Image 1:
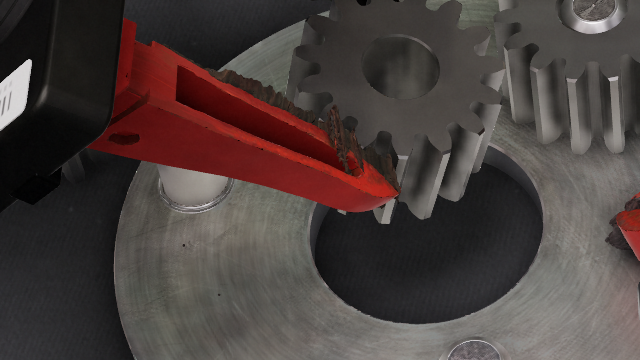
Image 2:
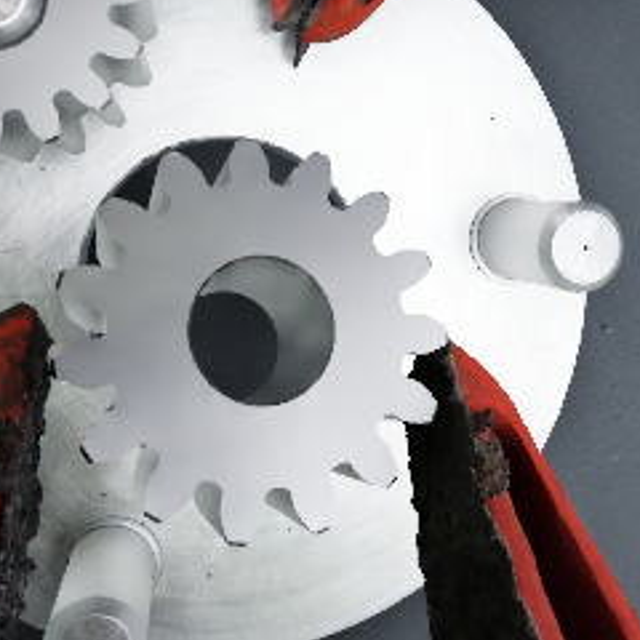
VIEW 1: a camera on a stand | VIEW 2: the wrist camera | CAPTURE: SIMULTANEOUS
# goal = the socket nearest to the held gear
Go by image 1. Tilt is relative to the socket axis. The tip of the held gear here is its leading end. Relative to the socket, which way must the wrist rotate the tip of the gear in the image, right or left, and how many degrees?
Right, 14 degrees
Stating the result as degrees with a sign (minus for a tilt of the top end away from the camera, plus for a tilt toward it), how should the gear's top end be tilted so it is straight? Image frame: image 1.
-8°
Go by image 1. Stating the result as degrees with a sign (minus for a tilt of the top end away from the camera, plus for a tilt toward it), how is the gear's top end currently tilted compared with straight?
+8°
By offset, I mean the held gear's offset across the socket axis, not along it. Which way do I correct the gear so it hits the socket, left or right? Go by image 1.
right
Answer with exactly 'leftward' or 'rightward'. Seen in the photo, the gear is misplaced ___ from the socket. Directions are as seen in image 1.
leftward
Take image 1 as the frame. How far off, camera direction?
2.2 mm too far from the camera.
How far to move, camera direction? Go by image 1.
2.2 mm toward the camera.
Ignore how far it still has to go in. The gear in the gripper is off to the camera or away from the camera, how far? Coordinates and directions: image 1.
Away from the camera, 2.2 mm.
